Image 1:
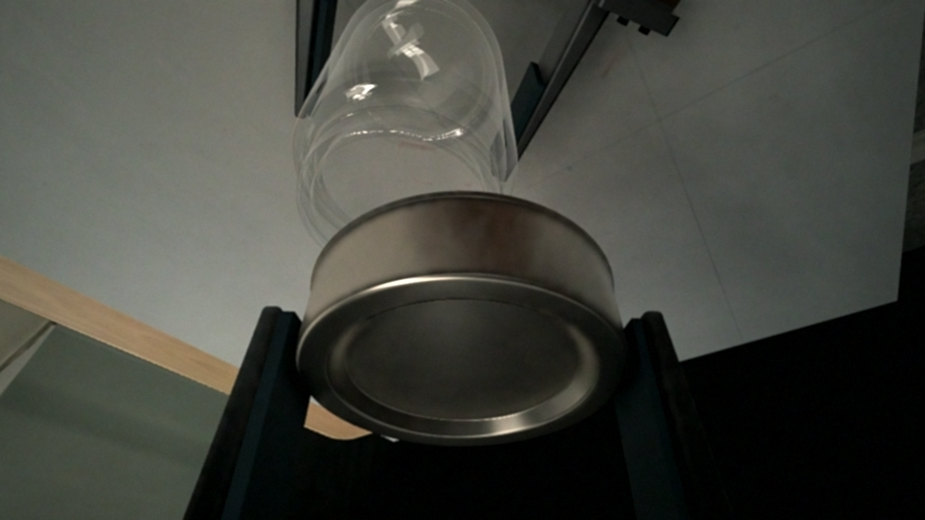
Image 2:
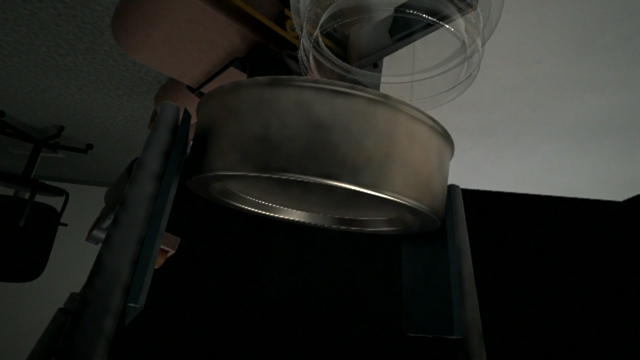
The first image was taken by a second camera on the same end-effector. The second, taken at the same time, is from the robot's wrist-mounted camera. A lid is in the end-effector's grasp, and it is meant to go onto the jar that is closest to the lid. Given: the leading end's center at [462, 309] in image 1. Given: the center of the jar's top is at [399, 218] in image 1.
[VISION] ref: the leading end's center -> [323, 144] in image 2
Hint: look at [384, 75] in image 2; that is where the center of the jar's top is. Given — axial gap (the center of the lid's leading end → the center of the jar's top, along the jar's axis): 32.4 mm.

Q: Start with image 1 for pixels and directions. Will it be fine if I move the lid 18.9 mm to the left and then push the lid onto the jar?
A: Yes. It's already straight, so go ahead.
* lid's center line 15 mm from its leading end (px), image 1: [462, 361]
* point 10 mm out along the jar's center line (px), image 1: [396, 241]
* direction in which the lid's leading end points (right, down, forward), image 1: [0.00, -0.71, 0.70]
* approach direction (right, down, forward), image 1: [0.00, -0.72, 0.69]
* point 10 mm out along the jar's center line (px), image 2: [381, 100]
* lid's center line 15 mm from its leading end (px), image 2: [315, 192]
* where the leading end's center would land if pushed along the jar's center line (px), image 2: [338, 52]
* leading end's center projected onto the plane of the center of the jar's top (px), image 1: [462, 223]

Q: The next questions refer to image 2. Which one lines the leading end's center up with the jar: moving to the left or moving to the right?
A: right
